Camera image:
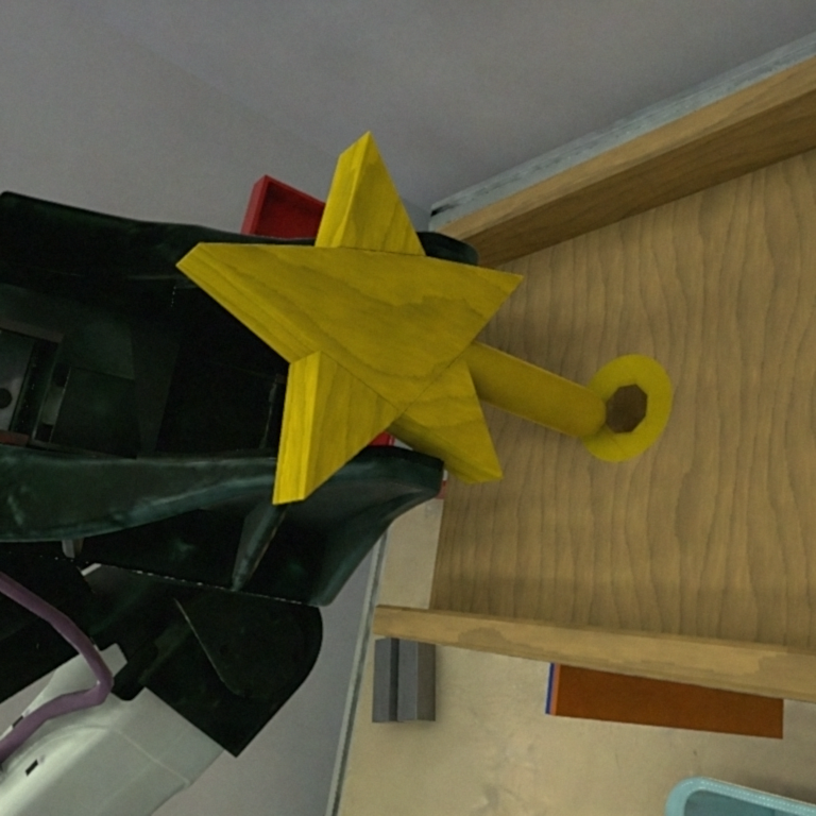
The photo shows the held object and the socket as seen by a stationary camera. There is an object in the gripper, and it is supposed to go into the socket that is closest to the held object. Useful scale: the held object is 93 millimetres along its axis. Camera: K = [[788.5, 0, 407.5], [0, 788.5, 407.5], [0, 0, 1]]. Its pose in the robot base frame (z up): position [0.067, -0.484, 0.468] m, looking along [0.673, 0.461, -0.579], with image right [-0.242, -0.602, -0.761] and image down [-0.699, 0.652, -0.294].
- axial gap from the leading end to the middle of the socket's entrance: 2.2 mm
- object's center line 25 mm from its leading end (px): (507, 383)
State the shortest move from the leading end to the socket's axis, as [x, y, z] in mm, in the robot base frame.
[-1.7, -6.1, 0.0]
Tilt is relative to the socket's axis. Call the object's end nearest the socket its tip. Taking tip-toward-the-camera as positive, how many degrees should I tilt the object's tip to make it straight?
-4 degrees
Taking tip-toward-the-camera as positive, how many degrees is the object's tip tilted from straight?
4 degrees
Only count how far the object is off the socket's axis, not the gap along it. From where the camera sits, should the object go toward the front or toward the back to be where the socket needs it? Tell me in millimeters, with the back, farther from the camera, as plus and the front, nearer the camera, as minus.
-4.3 mm
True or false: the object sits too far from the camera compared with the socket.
True
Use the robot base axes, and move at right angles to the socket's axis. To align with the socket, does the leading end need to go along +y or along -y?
-y
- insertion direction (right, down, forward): [0.76, 0.29, 0.58]
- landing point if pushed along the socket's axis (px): (598, 420)
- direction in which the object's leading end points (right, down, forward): [0.81, 0.28, 0.52]
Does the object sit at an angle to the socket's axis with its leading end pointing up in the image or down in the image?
up
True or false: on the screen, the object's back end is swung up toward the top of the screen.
False
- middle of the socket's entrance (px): (622, 407)
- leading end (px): (592, 417)
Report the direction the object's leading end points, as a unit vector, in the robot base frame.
[-0.04, -0.06, -1.00]
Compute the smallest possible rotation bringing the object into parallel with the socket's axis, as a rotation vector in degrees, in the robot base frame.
[4, -3, 0]
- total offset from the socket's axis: 6.3 mm
